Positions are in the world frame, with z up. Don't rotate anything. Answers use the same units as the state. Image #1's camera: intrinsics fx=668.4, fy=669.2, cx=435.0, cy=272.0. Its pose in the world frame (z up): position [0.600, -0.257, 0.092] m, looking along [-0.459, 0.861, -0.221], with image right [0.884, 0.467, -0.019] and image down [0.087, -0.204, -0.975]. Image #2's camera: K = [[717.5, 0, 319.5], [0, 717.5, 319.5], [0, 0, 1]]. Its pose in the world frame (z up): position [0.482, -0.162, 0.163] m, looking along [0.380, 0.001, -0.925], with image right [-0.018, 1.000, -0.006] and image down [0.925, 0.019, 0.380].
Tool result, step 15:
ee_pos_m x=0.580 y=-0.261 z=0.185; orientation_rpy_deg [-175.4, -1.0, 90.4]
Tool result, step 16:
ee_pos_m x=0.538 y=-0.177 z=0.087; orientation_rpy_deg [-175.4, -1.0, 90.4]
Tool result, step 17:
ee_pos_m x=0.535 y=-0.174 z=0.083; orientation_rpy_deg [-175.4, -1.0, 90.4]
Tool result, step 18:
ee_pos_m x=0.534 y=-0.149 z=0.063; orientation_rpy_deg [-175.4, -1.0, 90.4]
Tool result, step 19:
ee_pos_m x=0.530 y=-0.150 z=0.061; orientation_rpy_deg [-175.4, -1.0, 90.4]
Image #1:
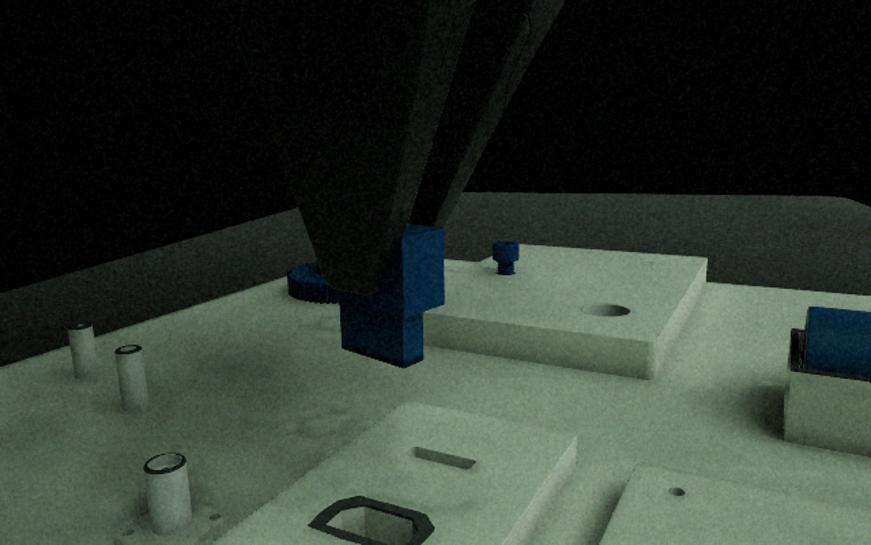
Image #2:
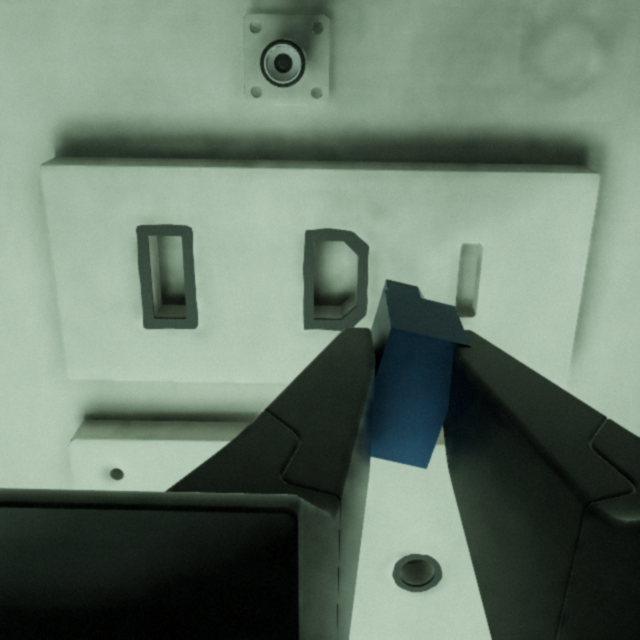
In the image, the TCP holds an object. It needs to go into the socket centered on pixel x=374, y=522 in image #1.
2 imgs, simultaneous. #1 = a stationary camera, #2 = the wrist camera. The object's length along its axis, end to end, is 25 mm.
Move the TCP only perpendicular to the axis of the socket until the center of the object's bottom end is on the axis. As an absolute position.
x=0.532 y=-0.160 z=0.061
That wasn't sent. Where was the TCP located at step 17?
x=0.535 y=-0.174 z=0.083
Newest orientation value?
[-175.4, -1.0, 90.4]
